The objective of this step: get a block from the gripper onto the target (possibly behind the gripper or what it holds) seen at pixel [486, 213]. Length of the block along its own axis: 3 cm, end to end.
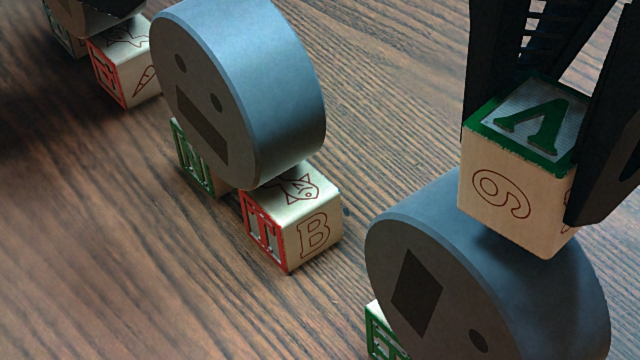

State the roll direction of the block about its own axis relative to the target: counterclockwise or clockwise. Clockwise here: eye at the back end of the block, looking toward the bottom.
counterclockwise

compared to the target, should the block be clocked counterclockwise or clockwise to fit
clockwise

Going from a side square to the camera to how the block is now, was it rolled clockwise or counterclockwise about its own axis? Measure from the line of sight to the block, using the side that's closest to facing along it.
clockwise

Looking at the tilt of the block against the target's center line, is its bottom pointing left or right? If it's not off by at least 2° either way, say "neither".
neither

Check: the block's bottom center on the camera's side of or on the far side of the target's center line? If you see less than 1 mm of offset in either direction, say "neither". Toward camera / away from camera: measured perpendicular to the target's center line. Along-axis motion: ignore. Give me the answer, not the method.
camera's side

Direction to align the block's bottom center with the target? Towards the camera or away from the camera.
away

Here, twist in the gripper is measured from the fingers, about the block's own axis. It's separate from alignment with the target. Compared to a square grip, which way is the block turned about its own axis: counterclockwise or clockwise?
counterclockwise

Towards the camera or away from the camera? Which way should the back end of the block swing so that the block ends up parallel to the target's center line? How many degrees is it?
towards, 1°

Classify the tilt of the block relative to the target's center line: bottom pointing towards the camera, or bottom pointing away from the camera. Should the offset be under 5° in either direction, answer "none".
none

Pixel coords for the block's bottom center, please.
[532, 203]

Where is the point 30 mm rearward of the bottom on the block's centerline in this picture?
[544, 118]

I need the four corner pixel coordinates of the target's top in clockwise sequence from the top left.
[423, 223], [505, 169], [549, 202], [466, 260]

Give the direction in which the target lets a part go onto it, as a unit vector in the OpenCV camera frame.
[0.07, 0.70, 0.71]

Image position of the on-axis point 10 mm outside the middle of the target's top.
[488, 188]

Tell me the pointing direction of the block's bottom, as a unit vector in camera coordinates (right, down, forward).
[0.05, 0.71, 0.70]

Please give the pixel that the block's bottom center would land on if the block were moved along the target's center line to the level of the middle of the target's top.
[528, 235]
